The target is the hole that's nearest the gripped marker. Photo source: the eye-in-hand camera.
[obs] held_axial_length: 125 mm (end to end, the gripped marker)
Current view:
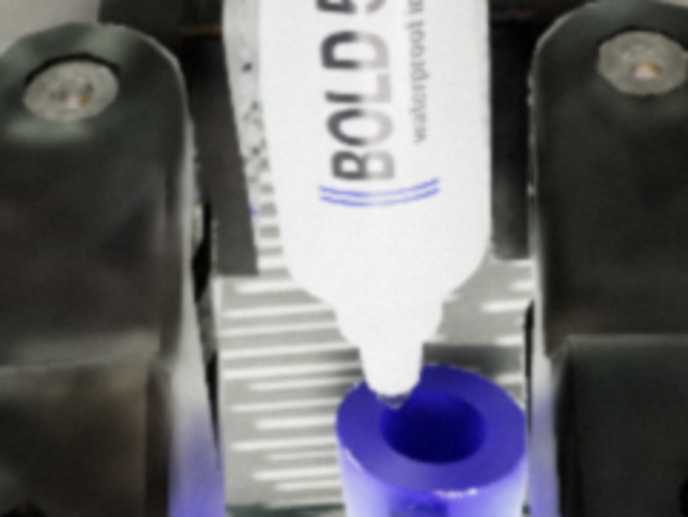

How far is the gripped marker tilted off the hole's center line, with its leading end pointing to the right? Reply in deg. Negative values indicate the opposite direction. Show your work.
Leading end at (394, 405)
50 mm back along its center line: (380, 185)
If it were straight, that would be at (386, 173)
The difference has a component of 6.4 px to the left
At about 10.42 px/mm, that's 6.4 / 10.42 = 0.6 mm
Its back end leans asin(0.6 / 50) = 1° that way, so its leading end points to the right
Answer: +1

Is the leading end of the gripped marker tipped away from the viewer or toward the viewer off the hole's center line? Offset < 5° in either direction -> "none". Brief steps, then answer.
Leading end at (394, 405)
50 mm back along its center line: (380, 185)
If it were straight, that would be at (386, 173)
The difference has a component of 12.2 px toward the viewer
At about 8.92 px/mm, that's 12.2 / 8.92 = 1.4 mm
Its back end leans asin(1.4 / 50) = 2° that way, so its leading end points away from the viewer
Answer: none

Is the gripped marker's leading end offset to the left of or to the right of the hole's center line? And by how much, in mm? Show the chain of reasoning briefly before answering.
Leading end at (394, 405), hole at (432, 427)
Gap along the axis ≈ 0.8 mm
Pushed straight in, it lands at (394, 408)
Its miss has a component of 37.8 px to the left
Scale that way ≈ 8.68 px/mm
Offset = 37.8 / 8.68 = 4.4 mm
Answer: left, 4.4 mm

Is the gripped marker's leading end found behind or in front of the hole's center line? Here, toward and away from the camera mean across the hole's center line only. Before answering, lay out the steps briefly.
Leading end at (394, 405), hole at (432, 427)
Gap along the axis ≈ 0.8 mm
Pushed straight in, it lands at (394, 408)
Its miss has a component of 20.4 px away from the viewer
Scale that way ≈ 8.07 px/mm
Offset = 20.4 / 8.07 = 2.5 mm
Answer: behind

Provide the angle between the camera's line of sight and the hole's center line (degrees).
25°

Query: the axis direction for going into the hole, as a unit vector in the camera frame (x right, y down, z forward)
[0.02, 0.63, 0.78]

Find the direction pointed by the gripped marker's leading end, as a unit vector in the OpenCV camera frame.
[0.03, 0.61, 0.79]
